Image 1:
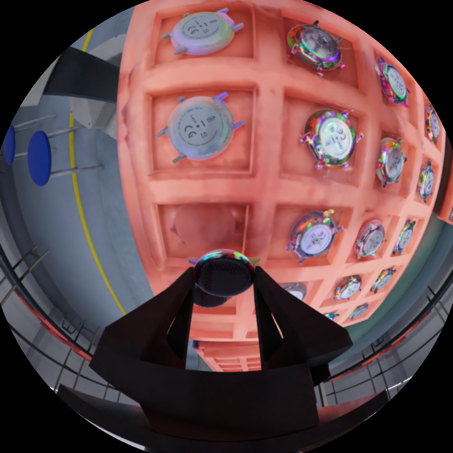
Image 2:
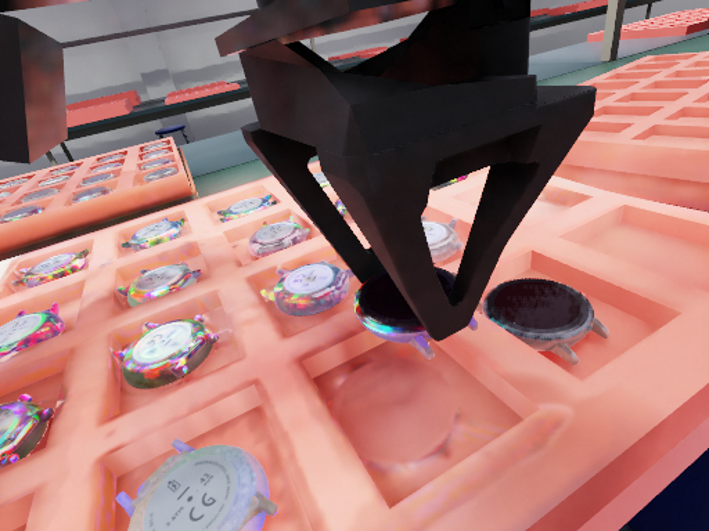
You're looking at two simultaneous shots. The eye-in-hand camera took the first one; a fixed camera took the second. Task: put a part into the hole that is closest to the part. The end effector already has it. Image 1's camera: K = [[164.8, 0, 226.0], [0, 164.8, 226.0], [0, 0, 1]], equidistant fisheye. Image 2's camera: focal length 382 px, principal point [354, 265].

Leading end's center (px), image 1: [224, 268]
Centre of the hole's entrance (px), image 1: [198, 239]
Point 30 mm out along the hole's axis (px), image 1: [190, 267]
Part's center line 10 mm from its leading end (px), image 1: [224, 278]
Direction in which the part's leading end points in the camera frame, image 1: [0.02, -0.46, 0.89]
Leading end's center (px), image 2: [410, 313]
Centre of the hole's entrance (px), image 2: [405, 382]
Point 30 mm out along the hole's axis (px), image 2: [395, 318]
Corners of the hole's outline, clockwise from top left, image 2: [301, 361], [414, 306], [540, 409], [390, 512]
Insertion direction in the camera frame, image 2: [0.17, 0.84, 0.51]
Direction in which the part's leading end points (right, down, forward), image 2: [0.19, 0.83, 0.52]
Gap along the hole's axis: 0.011 m
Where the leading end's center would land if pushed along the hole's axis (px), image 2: [413, 333]
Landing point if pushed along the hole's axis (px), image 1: [224, 259]

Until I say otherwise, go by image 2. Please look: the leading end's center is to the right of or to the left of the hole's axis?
Right

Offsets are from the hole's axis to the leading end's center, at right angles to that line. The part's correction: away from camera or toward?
Toward the camera.
